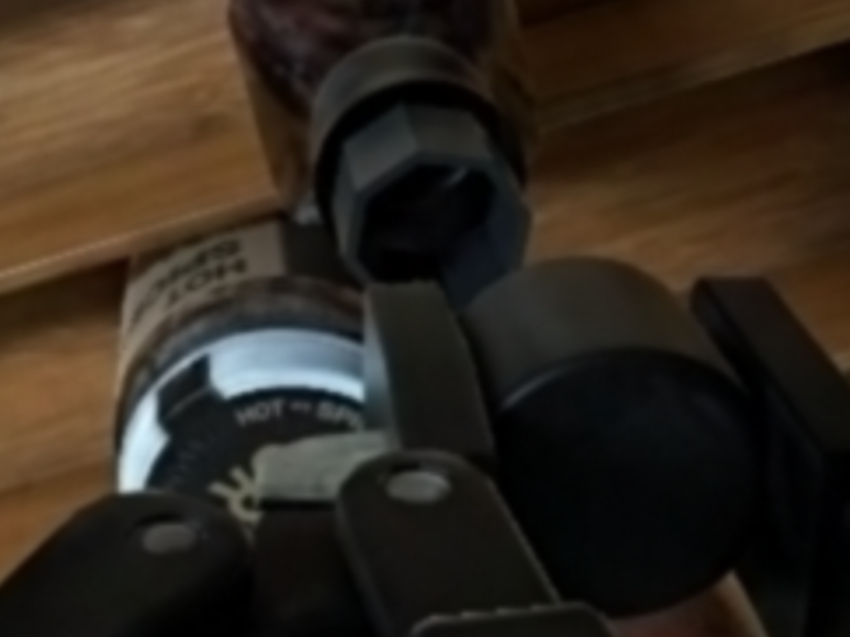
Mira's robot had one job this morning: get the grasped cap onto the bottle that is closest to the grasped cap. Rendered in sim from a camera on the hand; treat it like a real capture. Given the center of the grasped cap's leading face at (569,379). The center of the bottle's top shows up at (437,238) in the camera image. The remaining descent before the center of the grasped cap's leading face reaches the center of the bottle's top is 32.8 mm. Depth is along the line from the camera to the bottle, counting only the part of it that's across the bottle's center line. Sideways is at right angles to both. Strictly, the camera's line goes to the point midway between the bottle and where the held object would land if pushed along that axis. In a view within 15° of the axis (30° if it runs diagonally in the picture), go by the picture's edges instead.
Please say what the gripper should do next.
Move the grasped cap 7.5 mm left and 3.2 mm toward the camera. Then slide it straight on.
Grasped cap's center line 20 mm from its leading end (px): (619,489)
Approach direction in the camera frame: [0.00, -0.39, 0.92]
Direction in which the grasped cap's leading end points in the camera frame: [-0.01, -0.38, 0.93]
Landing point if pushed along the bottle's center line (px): (510,239)
